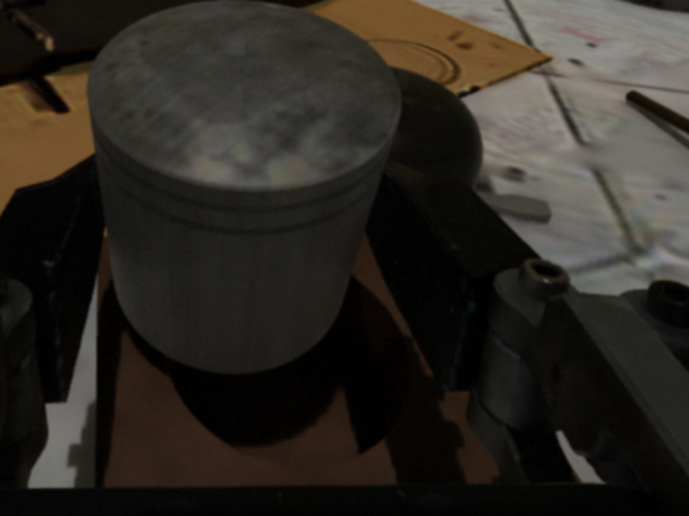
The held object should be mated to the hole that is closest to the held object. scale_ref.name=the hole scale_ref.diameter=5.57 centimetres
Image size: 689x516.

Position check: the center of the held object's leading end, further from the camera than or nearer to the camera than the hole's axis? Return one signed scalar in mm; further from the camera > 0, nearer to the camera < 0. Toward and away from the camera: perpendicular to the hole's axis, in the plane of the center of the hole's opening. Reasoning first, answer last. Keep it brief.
Lower end at [228, 260], hole at [285, 339]
Gap along the axis ≈ 12.3 mm
Pushed straight in, it lands at [225, 295]
Its miss has a component of 32.7 px further from the camera
Scale that way ≈ 3.44 px/mm
Offset = 32.7 / 3.44 = 9.5 mm
Final answer: 9.5
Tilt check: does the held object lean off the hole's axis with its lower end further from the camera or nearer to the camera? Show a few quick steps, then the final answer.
If it were straight, the held object would be seen about 44° from end-on
It's seen about 36° from end-on
Its back end leans 44 - 36 = 8° nearer to the camera, so its lower end points further from the camera
Final answer: Further
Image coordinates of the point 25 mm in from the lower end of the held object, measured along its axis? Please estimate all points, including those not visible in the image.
[234, 187]
